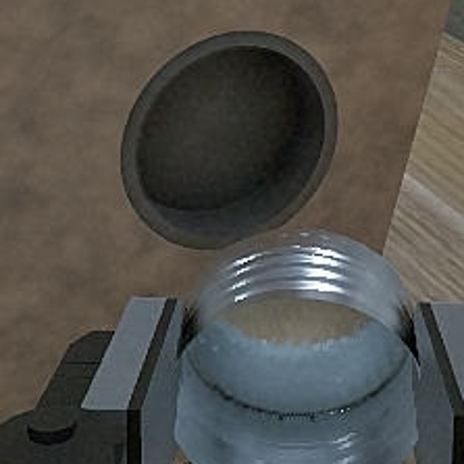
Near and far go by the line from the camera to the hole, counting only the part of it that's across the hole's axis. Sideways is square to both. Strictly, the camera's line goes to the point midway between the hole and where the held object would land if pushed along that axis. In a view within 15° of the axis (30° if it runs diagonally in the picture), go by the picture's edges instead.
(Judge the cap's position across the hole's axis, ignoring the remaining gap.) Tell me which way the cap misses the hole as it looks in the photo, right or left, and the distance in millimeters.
Left, 13.1 millimeters
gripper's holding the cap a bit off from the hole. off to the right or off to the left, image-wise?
to the left
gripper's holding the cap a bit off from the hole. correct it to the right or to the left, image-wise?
to the right
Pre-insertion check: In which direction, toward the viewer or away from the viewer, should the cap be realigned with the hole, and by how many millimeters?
Toward the viewer, 7.1 mm
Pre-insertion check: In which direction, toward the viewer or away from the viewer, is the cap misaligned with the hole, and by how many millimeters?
Away from the viewer, 7.1 mm
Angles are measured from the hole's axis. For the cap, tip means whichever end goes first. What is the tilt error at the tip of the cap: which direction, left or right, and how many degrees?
Right, 22°
